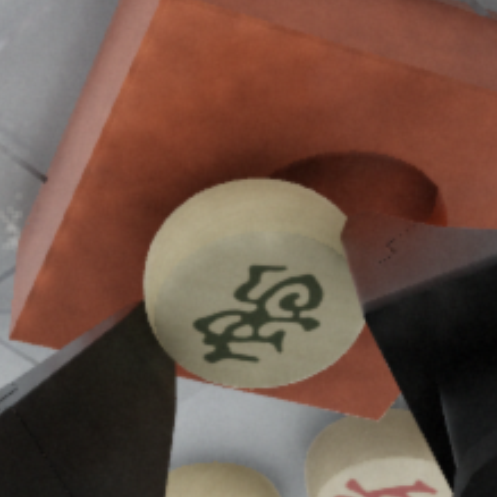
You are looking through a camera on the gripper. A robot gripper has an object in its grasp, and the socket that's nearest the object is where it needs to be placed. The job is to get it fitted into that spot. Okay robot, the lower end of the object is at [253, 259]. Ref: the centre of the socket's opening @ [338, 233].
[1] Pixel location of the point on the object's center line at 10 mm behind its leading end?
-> [258, 299]

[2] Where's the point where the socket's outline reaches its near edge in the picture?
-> [327, 152]

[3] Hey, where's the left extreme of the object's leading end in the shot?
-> [150, 275]

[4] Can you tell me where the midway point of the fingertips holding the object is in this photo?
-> [261, 274]

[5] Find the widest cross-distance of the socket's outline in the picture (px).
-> 219

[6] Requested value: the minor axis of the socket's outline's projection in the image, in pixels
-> 153

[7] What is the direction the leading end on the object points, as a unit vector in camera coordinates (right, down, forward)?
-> [-0.02, -0.56, 0.83]

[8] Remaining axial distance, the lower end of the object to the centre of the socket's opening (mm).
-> 5.9 mm

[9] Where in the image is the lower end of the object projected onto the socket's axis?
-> [343, 258]

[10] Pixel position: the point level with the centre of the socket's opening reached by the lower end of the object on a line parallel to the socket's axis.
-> [250, 234]

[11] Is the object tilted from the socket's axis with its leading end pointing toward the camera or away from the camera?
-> away

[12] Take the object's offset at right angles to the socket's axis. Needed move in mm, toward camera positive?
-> -3.0 mm

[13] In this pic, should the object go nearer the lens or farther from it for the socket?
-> Farther
